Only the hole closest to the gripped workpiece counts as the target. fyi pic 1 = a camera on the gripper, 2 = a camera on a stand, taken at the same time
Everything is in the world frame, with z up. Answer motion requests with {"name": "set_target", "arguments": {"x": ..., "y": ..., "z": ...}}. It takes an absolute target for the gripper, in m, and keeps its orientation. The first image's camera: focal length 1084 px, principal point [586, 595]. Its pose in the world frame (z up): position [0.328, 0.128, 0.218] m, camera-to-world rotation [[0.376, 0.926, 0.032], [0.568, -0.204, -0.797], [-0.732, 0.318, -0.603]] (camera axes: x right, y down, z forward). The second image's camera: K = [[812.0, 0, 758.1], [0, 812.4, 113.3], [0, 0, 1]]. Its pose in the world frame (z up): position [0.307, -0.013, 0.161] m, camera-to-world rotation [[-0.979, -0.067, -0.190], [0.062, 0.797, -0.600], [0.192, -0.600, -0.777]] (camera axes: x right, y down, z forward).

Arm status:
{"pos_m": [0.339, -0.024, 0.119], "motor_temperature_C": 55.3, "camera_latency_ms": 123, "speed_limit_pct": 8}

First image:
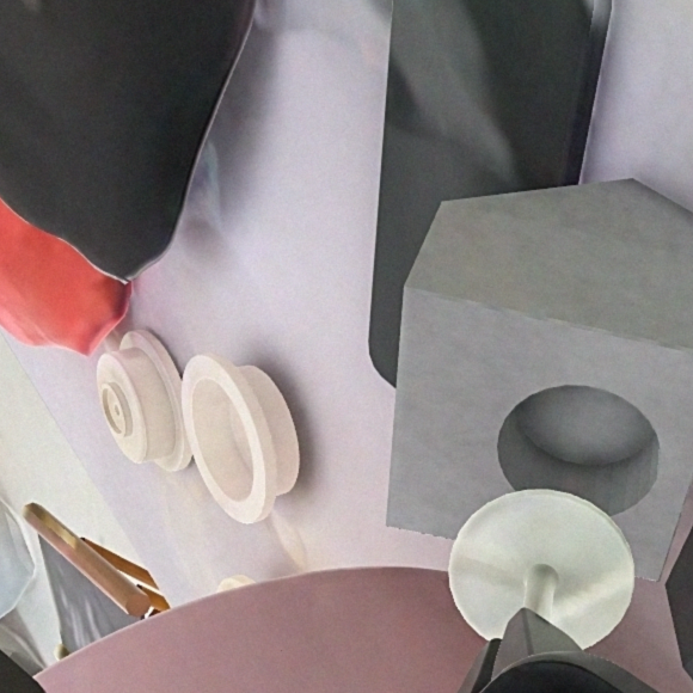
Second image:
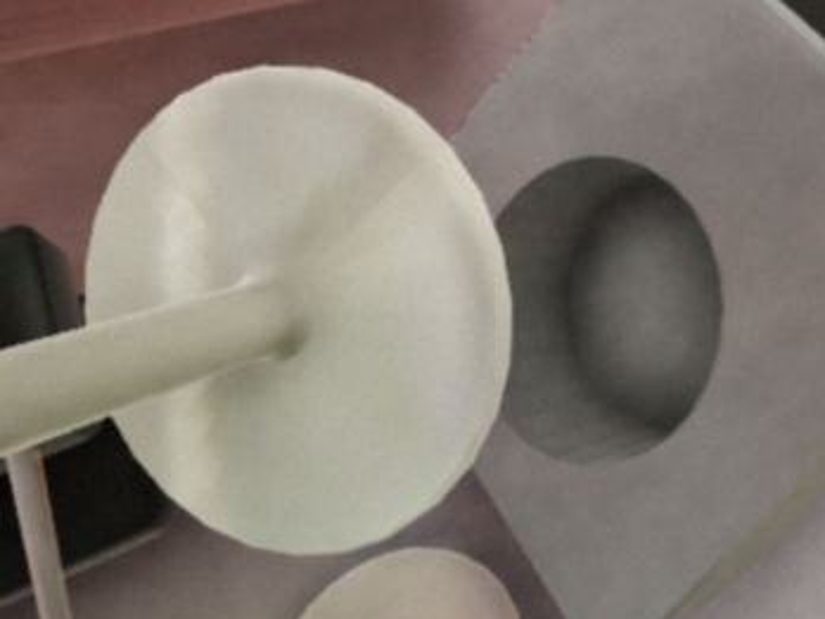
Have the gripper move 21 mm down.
{"name": "set_target", "arguments": {"x": 0.339, "y": -0.024, "z": 0.098}}
